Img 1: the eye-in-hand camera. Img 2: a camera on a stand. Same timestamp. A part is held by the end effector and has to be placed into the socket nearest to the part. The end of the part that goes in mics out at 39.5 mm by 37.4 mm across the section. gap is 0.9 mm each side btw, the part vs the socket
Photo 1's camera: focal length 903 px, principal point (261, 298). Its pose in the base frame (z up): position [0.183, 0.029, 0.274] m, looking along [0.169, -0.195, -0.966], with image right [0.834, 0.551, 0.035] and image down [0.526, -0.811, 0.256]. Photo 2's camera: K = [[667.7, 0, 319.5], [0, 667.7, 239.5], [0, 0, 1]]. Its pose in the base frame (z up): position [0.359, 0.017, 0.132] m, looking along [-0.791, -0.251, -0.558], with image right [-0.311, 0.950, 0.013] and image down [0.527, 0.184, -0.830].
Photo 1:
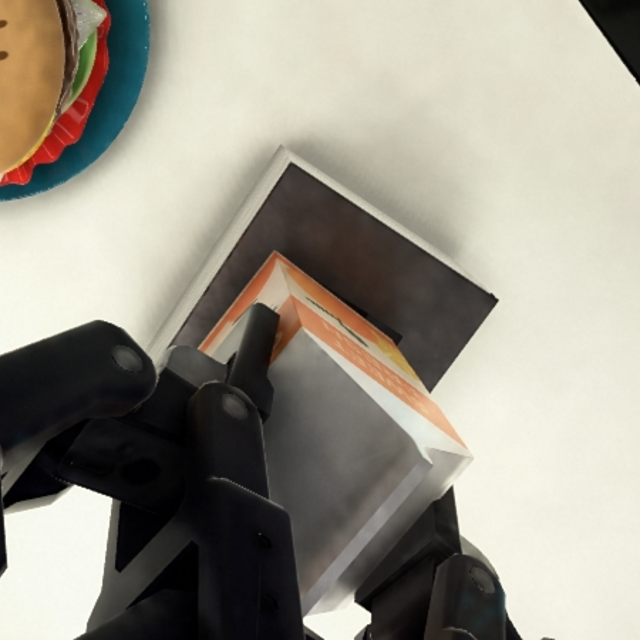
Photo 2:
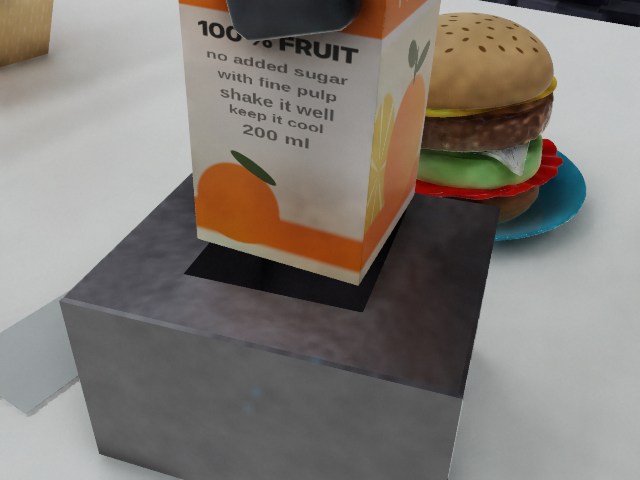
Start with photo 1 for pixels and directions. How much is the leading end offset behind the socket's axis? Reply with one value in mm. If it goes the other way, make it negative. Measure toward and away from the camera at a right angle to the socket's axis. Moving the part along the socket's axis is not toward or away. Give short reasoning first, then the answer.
Photo 1: leading end at (290, 350), socket at (298, 355)
Photo 2: leading end at (312, 215), socket at (303, 239)
Let g be the gap along the axis, d the offset away from photo 1's camera, and s the offset to the right in photo 1
s ≈ -1.9 mm
In photo 1 it looks -1.7 mm out along the axis: 0.32 g + 0.95 d + 0.01 s = -1.7
In photo 2 it looks 5.5 mm out along the axis: 0.83 g - 0.25 d - 0.5 s = 5.5
Solving: g = 4.5 mm, d = -3.3 mm
Answer: -3.3

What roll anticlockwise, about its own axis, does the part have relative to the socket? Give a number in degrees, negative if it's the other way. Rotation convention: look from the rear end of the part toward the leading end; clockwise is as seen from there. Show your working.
Across its leading end, its midline runs from (246, 405) to (334, 295)
Matched to the socket, that would run from (251, 408) to (330, 292)
So it's rolled about 5° clockwise
Answer: -5

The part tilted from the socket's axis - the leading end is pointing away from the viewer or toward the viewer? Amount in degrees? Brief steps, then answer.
If it were straight, the part would be seen about 19° from end-on
It's seen about 17° from end-on
Its rear end leans 19 - 17 = 2° toward the viewer, so its leading end points away from the viewer
Answer: 2° away

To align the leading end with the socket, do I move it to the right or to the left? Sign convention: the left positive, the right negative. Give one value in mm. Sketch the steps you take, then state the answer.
Leading end at (290, 350), socket at (298, 355)
Gap along the axis ≈ 4.5 mm
Pushed straight in, it lands at (289, 345)
Its miss has a component of 7.1 px to the left
Scale that way ≈ 3.78 px/mm
Offset = 7.1 / 3.78 = 1.9 mm
Answer: -1.9

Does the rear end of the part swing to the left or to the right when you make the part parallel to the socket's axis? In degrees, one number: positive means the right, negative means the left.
-2
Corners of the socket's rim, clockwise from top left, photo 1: (274, 253), (404, 336), (320, 451), (192, 374)
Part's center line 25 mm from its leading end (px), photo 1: (299, 381)
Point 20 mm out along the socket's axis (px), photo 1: (304, 381)
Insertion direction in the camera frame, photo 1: [-0.03, -0.26, 0.97]
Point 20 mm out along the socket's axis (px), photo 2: (303, 161)
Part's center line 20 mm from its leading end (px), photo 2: (316, 135)
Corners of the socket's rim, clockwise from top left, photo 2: (258, 183), (406, 209), (363, 313), (183, 273)
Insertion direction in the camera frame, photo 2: [-0.01, 0.83, 0.56]
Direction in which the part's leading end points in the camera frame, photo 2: [-0.05, 0.82, 0.57]
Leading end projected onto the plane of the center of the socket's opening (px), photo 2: (312, 232)

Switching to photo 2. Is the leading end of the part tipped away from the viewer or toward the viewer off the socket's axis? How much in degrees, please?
1° away
